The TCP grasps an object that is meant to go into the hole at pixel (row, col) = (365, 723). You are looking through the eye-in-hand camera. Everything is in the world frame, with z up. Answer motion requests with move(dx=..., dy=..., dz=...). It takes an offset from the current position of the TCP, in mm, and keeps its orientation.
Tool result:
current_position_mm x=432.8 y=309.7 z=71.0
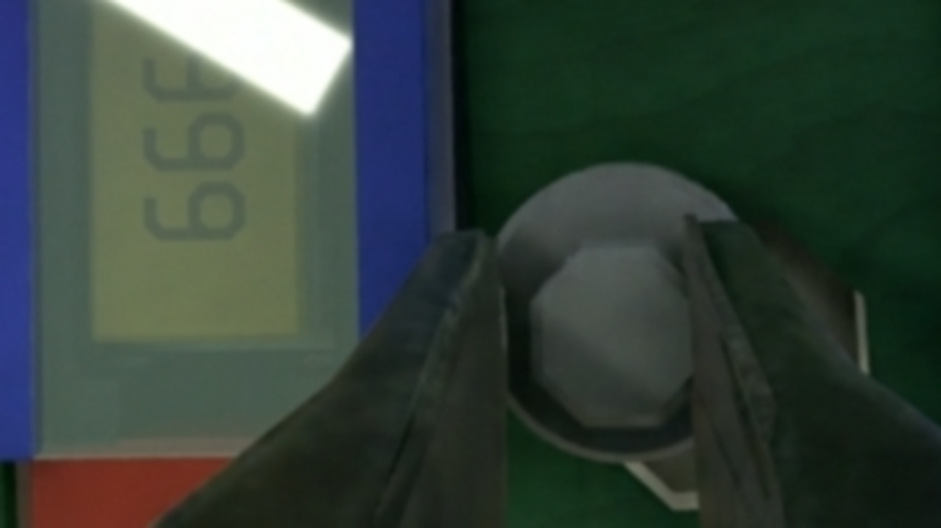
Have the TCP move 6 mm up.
move(dx=0.0, dy=0.0, dz=6.0)
